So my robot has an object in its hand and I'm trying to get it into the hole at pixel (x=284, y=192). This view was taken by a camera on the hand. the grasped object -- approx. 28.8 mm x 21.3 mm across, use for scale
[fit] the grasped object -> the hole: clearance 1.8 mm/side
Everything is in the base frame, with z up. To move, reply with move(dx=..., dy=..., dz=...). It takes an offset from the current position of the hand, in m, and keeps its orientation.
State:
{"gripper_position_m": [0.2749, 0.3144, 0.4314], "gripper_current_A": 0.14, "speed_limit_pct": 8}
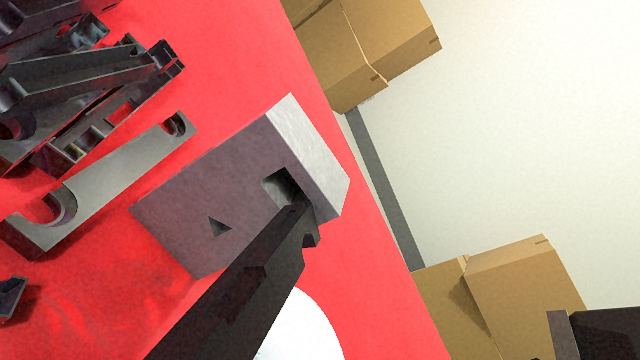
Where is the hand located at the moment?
[0.2749, 0.3144, 0.4314]
